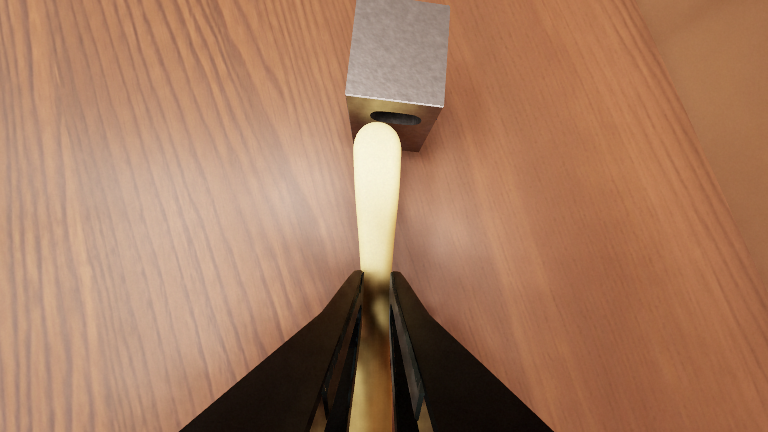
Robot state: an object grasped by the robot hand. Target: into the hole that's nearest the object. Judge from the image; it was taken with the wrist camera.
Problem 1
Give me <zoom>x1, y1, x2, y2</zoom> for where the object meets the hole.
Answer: <zoom>270, 40, 540, 310</zoom>
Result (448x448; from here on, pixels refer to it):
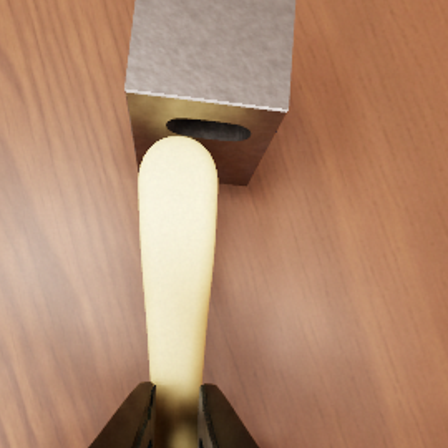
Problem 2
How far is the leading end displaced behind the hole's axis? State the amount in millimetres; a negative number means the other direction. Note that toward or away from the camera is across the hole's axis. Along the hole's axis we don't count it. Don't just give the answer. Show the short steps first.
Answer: Leading end at (178, 138), hole at (208, 130)
Gap along the axis ≈ 0.2 mm
Pushed straight in, it lands at (178, 137)
Its miss has a component of 10.7 px away from the viewer
Scale that way ≈ 1.89 px/mm
Offset = 10.7 / 1.89 = 5.7 mm
Answer: 5.7
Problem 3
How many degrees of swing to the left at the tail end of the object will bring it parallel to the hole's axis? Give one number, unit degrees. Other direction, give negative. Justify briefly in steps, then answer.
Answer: Leading end at (178, 138)
50 mm back along its center line: (178, 312)
If it were straight, that would be at (160, 311)
The difference has a component of 17.5 px to the right
At about 3.69 px/mm, that's 17.5 / 3.69 = 4.7 mm
Its tail end leans asin(4.7 / 50) = 5° that way, so its leading end points to the left
Answer: 5
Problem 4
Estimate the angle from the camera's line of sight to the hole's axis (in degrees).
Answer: 60°
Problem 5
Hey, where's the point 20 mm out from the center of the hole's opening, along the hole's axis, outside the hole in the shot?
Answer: (202, 200)
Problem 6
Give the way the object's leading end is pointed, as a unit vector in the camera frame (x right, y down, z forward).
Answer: [0.00, -0.99, 0.12]
